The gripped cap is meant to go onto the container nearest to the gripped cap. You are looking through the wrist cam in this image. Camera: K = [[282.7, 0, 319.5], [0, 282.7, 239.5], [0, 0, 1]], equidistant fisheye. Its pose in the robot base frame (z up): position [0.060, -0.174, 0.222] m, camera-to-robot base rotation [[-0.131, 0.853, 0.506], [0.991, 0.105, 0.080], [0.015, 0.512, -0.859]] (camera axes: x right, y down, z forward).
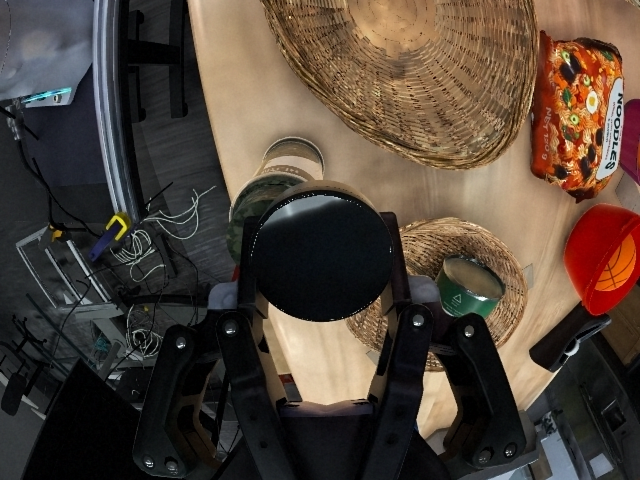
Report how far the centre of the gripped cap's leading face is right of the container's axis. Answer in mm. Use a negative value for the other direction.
19

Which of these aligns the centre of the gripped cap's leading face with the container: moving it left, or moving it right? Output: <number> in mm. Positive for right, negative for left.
-19

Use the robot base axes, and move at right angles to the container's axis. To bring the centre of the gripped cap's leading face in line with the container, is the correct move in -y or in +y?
-y

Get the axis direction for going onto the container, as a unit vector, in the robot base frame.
[0.00, 0.00, -1.00]

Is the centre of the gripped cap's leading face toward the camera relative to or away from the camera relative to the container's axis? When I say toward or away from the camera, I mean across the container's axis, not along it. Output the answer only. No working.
toward

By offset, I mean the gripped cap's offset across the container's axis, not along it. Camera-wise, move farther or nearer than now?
Farther

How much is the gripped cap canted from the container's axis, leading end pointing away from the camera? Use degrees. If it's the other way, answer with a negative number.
9

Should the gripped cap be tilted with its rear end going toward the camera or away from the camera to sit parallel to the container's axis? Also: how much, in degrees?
away, 9°

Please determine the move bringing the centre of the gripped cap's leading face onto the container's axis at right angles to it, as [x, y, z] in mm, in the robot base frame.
[7.0, -19.4, 0.0]

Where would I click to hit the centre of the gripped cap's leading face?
[321, 242]

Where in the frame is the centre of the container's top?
[273, 244]

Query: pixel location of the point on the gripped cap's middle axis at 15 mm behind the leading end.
[321, 258]

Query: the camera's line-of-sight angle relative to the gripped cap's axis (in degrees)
22°

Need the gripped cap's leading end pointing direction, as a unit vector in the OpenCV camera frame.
[0.01, -0.36, 0.93]

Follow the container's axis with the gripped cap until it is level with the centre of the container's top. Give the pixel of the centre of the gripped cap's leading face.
[321, 235]

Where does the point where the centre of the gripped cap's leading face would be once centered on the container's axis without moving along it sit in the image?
[271, 252]
